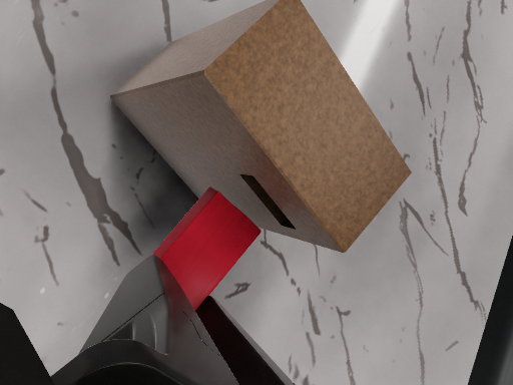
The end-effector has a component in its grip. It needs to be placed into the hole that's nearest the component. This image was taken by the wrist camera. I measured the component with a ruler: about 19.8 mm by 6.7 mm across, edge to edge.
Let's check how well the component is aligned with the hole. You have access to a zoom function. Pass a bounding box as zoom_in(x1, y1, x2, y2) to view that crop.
zoom_in(120, 90, 320, 290)
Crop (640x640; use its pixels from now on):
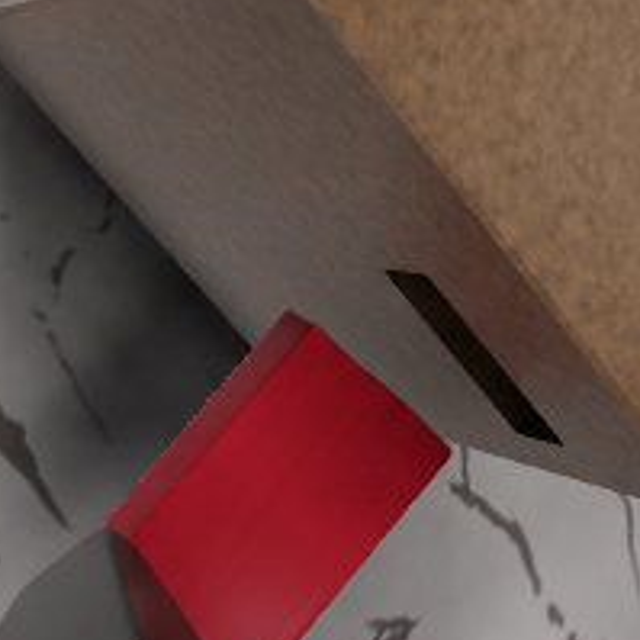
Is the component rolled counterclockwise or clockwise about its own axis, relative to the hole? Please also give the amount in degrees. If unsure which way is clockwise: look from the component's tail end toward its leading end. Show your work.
Across its leading end, its midline runs from (301, 312) to (442, 440)
Matched to the hole, that would run from (298, 310) to (445, 442)
So it's rolled about 4° clockwise
So: 4 degrees clockwise
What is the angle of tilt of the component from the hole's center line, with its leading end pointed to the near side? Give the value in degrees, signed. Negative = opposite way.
10
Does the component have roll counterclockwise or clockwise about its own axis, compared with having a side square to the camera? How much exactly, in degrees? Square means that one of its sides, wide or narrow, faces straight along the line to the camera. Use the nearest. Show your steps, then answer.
Across its leading end, its midline runs from (301, 312) to (442, 440)
Square to the camera, that would run from (290, 309) to (457, 447)
So it's rolled about 29° clockwise
So: 29 degrees clockwise
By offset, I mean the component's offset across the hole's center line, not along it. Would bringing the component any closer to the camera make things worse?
No
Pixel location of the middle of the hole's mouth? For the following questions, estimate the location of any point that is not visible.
(474, 358)
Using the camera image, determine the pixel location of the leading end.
(374, 378)
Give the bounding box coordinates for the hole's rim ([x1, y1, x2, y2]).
[381, 268, 566, 447]
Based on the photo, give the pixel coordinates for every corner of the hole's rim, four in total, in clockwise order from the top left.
(381, 268), (426, 274), (566, 447), (517, 434)
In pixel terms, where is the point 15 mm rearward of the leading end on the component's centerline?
(267, 506)
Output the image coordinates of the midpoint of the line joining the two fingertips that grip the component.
(190, 634)
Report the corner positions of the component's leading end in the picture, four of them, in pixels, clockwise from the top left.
(287, 304), (316, 321), (458, 451), (426, 430)
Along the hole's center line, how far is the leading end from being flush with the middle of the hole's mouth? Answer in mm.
6.5 mm
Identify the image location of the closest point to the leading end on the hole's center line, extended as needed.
(426, 409)
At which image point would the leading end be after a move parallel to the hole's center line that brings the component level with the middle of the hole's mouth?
(420, 328)
